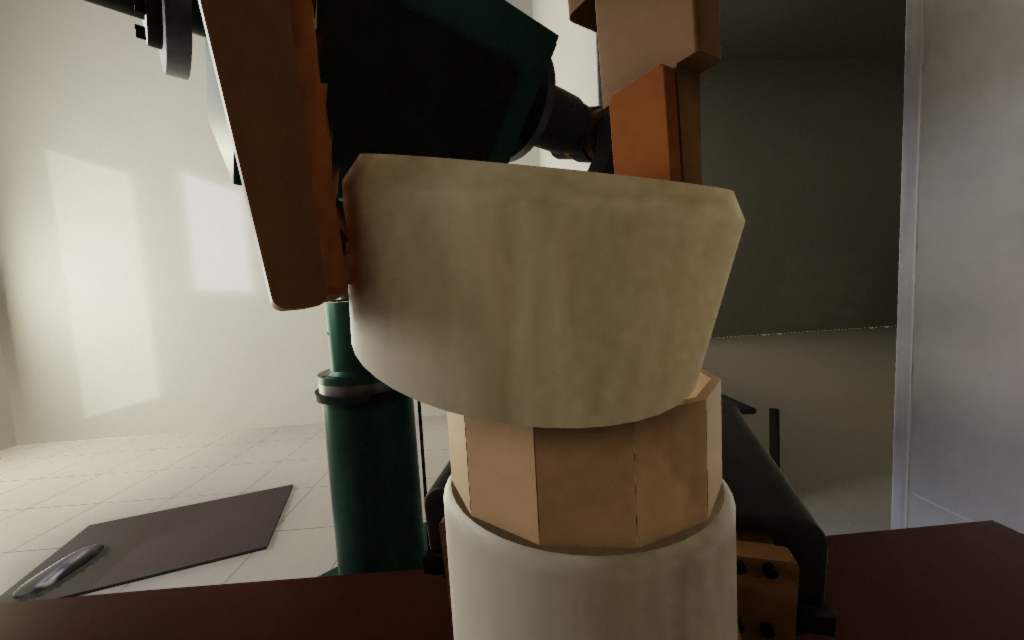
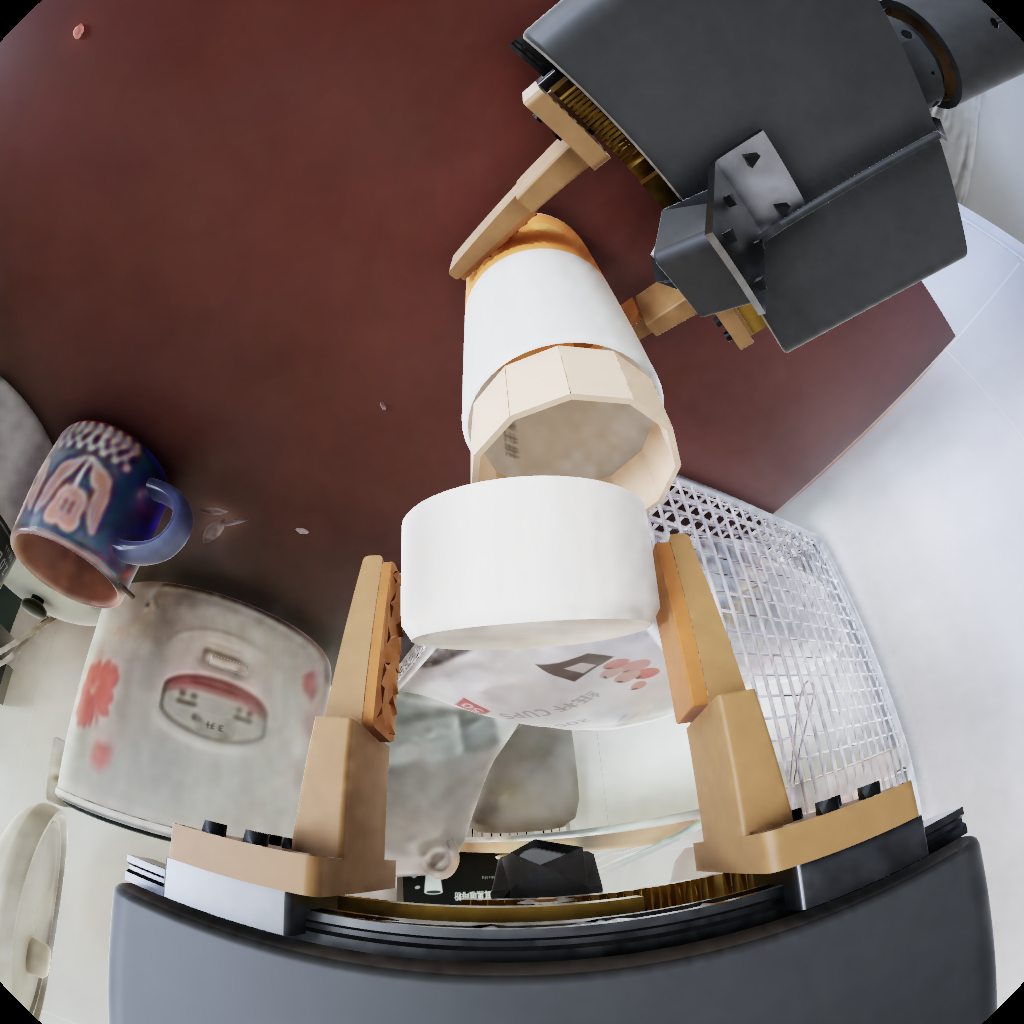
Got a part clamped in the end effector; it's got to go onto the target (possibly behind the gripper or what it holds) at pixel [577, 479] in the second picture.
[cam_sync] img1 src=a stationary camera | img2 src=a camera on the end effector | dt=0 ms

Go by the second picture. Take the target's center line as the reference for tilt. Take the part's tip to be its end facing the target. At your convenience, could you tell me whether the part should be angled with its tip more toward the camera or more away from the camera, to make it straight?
Away
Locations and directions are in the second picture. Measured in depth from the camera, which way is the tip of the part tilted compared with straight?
Toward the camera
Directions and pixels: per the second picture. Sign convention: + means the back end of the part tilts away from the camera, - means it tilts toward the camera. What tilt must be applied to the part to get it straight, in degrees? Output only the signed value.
-18
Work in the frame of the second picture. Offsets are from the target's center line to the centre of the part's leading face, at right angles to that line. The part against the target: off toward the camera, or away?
away
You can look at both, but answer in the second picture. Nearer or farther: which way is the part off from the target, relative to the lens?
Farther
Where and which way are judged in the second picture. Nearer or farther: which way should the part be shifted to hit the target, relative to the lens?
Nearer
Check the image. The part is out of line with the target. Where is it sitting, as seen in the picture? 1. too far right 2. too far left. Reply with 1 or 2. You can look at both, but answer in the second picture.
2
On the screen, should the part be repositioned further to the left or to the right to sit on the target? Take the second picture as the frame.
It should be repositioned further to the right.
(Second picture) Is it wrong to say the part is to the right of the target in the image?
Yes
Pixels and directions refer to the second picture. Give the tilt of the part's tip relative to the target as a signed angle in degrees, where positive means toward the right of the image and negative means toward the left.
+3°
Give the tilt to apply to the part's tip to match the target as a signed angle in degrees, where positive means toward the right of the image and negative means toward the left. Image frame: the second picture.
-3°
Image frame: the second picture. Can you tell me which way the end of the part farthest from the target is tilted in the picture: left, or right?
Left
